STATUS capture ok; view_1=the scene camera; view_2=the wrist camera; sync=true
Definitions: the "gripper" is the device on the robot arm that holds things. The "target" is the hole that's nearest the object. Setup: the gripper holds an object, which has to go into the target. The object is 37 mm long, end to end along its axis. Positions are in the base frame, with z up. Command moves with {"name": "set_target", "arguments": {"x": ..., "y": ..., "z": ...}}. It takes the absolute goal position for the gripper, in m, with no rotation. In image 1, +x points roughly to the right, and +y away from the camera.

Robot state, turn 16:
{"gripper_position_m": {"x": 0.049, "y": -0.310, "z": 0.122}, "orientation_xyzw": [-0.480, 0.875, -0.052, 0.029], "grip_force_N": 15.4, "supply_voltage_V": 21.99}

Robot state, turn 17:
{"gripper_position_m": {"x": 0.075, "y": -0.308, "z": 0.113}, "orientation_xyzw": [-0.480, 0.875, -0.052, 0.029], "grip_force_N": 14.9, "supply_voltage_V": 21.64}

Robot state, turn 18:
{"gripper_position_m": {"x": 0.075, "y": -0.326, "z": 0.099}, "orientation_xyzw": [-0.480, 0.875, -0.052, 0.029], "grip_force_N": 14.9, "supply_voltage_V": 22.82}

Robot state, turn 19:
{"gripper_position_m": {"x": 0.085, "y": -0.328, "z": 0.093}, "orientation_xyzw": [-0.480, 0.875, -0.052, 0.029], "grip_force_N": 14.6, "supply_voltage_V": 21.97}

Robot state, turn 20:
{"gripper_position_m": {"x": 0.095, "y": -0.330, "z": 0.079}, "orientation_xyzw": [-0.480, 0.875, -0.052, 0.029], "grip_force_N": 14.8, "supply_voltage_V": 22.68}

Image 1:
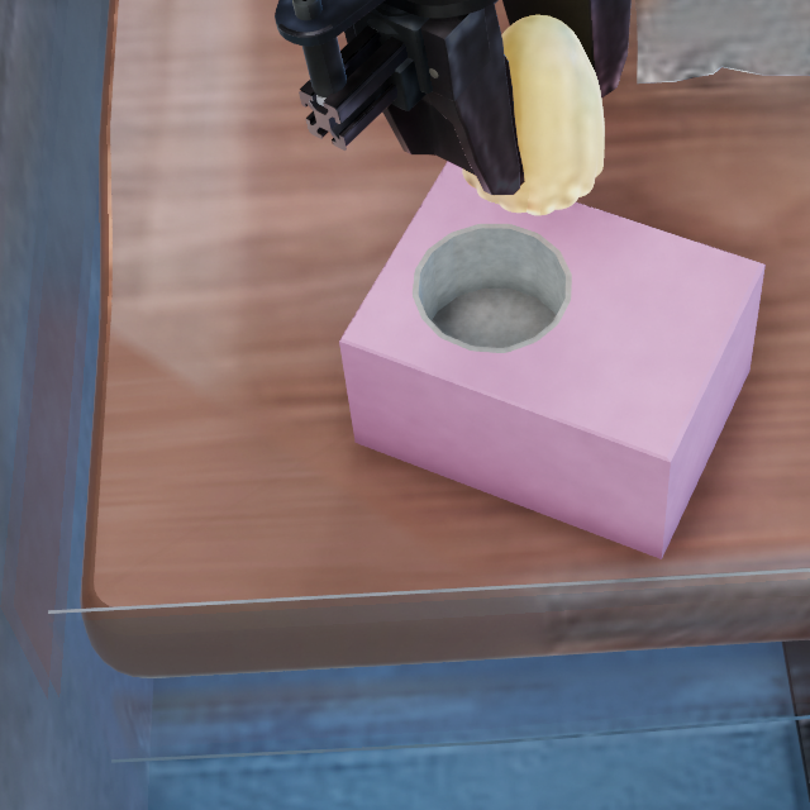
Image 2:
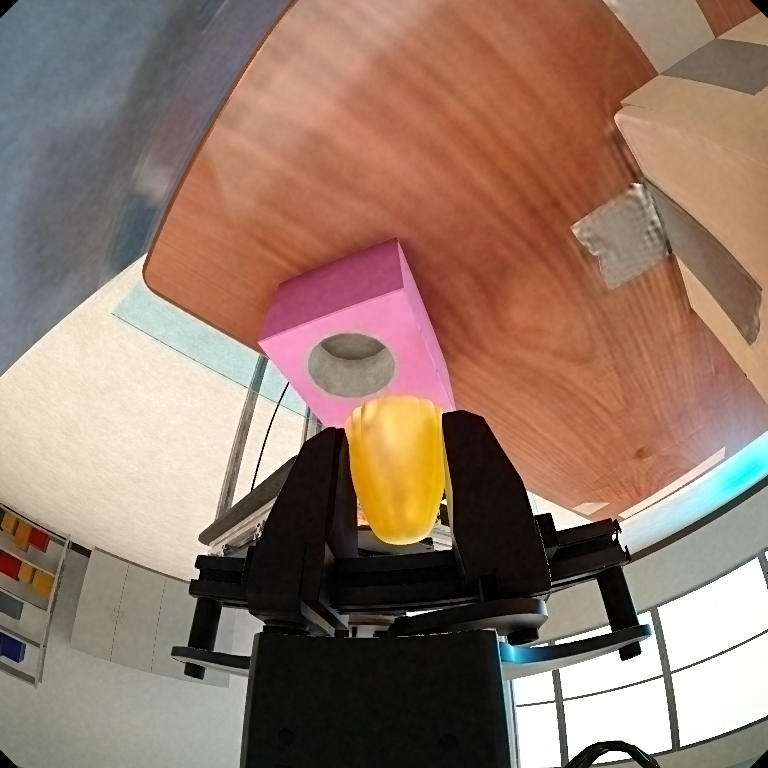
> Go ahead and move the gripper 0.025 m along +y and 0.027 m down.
{"name": "set_target", "arguments": {"x": 0.095, "y": -0.305, "z": 0.052}}

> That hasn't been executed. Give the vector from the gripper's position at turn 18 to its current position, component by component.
{"x": 0.020, "y": -0.004, "z": -0.020}

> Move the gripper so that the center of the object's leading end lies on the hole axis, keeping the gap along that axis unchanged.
{"name": "set_target", "arguments": {"x": 0.088, "y": -0.343, "z": 0.079}}
